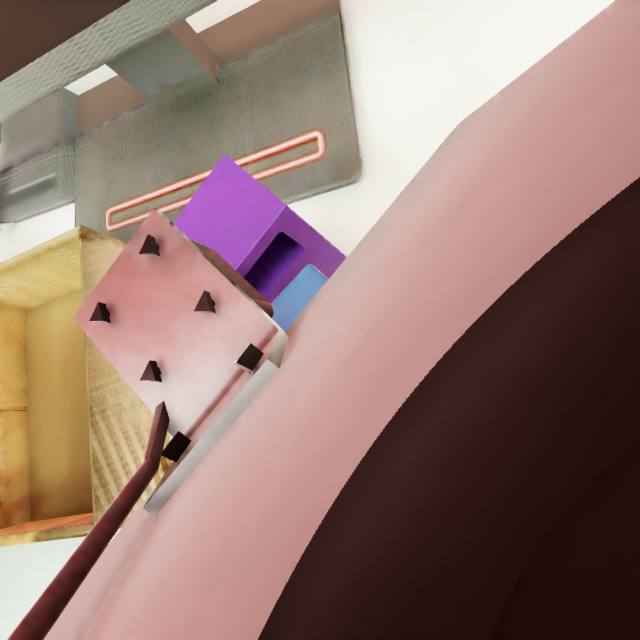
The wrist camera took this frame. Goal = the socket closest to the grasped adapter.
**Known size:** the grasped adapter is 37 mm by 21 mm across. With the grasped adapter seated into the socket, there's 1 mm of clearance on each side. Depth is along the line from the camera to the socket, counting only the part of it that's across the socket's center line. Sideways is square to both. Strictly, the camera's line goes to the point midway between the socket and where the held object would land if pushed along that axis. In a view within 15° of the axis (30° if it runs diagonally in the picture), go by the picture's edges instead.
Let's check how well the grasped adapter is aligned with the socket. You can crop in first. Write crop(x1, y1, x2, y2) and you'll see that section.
crop(180, 180, 370, 370)
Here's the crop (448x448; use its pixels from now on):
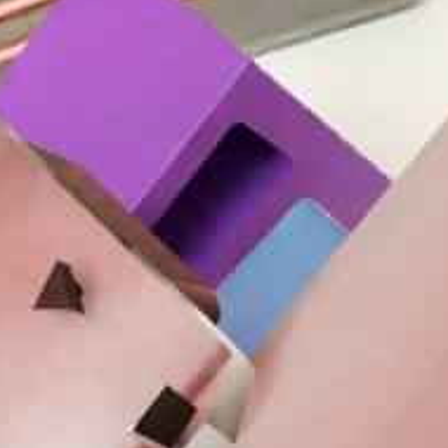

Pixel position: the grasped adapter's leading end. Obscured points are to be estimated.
(245, 289)

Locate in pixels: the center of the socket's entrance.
(200, 226)

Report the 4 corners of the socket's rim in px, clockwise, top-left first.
(237, 118), (295, 161), (168, 319), (97, 297)

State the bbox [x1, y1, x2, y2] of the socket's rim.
[97, 118, 295, 319]

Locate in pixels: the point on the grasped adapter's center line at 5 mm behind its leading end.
(264, 307)

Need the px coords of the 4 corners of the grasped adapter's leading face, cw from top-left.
(296, 191), (333, 232), (199, 377), (148, 351)

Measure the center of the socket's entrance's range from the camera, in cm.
18.7 cm

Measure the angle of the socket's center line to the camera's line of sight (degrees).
57°

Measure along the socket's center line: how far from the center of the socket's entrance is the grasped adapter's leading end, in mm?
16.6 mm

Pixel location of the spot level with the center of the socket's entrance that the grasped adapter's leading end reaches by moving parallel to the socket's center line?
(186, 232)

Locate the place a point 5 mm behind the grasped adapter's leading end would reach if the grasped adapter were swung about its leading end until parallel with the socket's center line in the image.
(264, 307)

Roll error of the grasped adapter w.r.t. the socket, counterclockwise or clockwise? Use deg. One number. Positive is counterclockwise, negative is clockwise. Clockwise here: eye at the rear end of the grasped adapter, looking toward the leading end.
-7

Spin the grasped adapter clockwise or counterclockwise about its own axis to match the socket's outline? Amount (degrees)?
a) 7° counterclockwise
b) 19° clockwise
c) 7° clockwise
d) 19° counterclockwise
a

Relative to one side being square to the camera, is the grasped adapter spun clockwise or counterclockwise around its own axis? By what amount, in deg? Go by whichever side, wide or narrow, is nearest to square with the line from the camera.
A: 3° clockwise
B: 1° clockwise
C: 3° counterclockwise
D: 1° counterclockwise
C

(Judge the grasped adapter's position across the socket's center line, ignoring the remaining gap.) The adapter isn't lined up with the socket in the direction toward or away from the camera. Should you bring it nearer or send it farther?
Farther
